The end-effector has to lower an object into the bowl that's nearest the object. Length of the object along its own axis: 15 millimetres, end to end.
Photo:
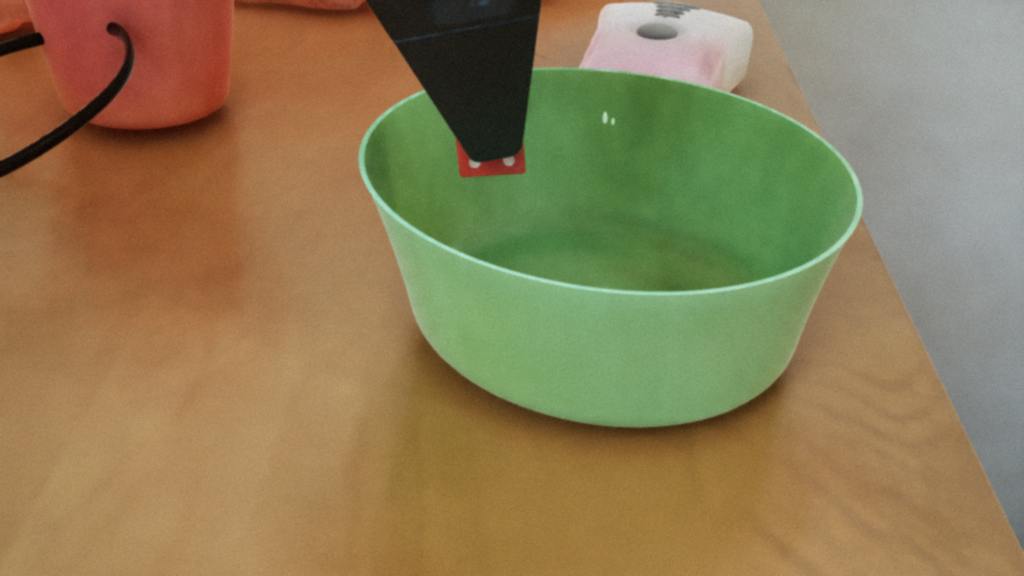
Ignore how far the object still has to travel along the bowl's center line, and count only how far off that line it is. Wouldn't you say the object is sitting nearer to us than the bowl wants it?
Yes

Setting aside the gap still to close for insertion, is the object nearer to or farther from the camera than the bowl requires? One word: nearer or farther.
nearer

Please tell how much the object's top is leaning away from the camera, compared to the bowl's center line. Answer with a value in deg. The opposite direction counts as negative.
+1

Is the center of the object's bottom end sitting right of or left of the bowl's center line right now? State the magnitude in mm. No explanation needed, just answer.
27.0 mm left

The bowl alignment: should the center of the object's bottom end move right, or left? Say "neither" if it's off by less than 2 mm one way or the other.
right

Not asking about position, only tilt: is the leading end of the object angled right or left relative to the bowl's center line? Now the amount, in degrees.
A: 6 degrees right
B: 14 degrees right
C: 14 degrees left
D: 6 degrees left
A

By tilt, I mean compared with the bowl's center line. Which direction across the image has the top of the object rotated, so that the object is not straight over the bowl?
Left

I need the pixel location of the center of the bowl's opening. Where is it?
[608, 161]

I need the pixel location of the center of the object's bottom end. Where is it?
[491, 162]

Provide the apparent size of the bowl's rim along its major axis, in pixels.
494

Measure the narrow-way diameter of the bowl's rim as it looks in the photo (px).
215

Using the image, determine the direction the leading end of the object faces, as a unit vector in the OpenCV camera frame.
[0.04, 0.86, 0.51]

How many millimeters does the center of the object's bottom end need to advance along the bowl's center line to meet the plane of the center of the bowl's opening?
7.7 mm

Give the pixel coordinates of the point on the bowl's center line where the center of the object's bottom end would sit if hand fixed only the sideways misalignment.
[612, 131]

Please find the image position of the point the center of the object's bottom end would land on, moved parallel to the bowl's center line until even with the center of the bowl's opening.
[489, 193]
